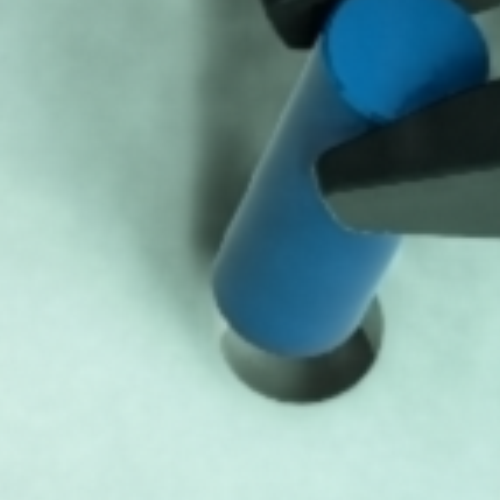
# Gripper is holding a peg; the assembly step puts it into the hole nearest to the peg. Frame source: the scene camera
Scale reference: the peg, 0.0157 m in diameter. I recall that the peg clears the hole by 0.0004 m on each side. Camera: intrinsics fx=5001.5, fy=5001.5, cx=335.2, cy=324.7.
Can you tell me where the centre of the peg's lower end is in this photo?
(287, 288)
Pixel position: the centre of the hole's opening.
(299, 324)
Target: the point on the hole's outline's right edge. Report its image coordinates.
(382, 332)
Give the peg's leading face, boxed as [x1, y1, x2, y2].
[211, 218, 364, 359]
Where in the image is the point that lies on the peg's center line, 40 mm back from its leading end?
(383, 98)
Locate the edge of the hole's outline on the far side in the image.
(307, 246)
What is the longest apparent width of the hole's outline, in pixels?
165 px
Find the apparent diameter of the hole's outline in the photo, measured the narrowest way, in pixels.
154 px
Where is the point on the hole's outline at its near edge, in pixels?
(291, 402)
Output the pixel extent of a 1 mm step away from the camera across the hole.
9.2
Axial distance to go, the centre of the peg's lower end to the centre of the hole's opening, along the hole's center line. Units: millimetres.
10.4 mm
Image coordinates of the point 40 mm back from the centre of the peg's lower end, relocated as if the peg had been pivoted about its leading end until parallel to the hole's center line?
(302, 136)
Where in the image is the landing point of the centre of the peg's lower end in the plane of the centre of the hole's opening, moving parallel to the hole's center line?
(284, 324)
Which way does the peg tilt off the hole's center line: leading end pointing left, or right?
Left
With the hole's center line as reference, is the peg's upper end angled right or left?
Right
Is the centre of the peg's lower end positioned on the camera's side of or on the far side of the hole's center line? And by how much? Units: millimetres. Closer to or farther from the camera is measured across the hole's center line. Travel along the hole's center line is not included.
Camera's side, 0.2 mm
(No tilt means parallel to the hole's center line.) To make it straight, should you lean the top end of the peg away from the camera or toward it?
toward
